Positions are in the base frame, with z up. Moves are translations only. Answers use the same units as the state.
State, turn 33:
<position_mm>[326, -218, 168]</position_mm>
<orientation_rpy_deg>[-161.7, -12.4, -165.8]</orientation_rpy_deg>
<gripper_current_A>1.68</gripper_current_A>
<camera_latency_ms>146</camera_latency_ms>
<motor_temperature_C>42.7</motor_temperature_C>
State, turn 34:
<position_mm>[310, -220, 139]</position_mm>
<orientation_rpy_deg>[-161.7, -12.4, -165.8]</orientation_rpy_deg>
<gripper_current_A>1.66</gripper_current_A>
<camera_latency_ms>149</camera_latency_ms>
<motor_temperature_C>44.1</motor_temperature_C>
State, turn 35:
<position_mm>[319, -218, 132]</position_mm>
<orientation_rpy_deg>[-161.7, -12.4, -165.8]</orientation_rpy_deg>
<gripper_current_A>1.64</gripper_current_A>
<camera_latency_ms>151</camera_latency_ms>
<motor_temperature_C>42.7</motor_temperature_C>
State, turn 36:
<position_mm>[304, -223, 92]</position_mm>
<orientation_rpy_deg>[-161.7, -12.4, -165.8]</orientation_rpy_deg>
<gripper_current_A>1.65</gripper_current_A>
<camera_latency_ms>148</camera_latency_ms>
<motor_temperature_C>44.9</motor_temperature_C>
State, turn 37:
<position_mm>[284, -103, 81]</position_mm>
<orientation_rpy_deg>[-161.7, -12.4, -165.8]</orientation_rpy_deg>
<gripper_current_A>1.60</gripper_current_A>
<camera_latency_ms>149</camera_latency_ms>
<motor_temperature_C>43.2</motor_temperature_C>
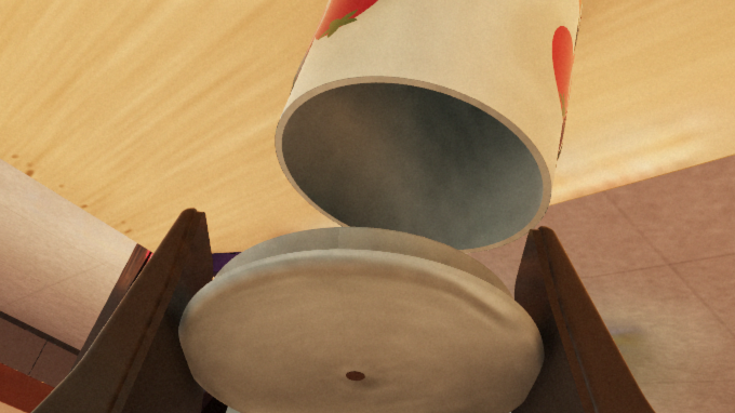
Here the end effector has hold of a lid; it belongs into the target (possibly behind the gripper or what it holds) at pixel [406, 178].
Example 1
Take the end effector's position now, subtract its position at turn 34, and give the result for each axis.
[-26, 117, -58]

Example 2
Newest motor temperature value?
43.2 C

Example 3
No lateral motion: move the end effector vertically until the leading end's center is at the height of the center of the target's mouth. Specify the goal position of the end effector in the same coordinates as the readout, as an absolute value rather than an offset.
[284, -103, 53]
